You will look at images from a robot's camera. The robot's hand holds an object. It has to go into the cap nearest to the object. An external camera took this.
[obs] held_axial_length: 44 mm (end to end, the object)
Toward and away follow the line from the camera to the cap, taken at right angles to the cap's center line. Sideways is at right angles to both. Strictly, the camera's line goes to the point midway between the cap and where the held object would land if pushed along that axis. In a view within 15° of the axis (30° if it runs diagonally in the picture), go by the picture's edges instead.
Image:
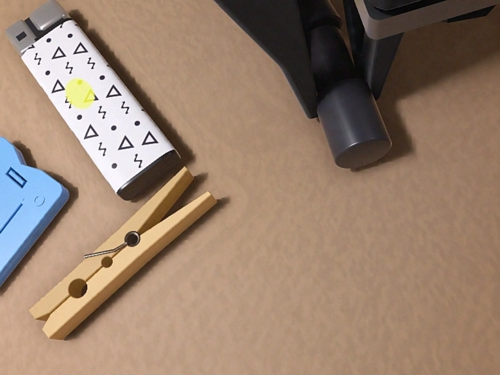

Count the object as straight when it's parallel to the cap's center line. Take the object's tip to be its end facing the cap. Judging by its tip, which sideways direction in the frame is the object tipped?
Right
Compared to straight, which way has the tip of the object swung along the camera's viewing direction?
Away from the camera
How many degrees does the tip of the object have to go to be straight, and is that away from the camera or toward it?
4.6°, toward the camera
